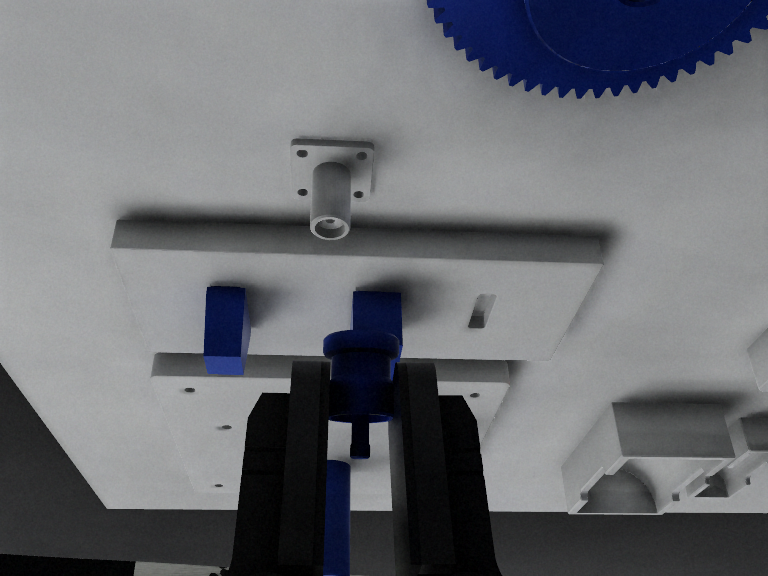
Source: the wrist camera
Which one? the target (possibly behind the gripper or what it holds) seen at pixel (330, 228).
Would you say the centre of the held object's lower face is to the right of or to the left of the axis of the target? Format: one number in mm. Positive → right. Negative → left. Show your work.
Leading end at (361, 338), target at (330, 228)
Gap along the axis ≈ 24.0 mm
Pushed straight on, it lands at (361, 238)
Its miss has a component of 31.1 px right
Scale that way ≈ 4.84 px/mm
Offset = 31.1 / 4.84 = 6.4 mm
=> 6.4
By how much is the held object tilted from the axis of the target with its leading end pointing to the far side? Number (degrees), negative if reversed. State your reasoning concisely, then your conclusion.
If it were straight, the held object would be seen about 61° from end-on
It's seen about 76° from end-on
Its back end leans 76 - 61 = 15° to the far side, so its leading end points to the near side
=> -15
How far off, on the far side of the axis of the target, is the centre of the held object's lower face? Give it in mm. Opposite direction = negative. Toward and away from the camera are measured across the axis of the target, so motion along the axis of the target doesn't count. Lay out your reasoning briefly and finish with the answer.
Leading end at (361, 338), target at (330, 228)
Gap along the axis ≈ 24.0 mm
Pushed straight on, it lands at (361, 238)
Its miss has a component of 9.0 px to the far side
Scale that way ≈ 2.94 px/mm
Offset = 9.0 / 2.94 = 3.1 mm
=> 3.1
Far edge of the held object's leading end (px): (360, 347)
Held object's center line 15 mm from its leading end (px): (360, 417)
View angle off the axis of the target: 52°
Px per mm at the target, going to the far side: 3.0
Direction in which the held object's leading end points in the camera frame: [0.00, -0.95, 0.31]
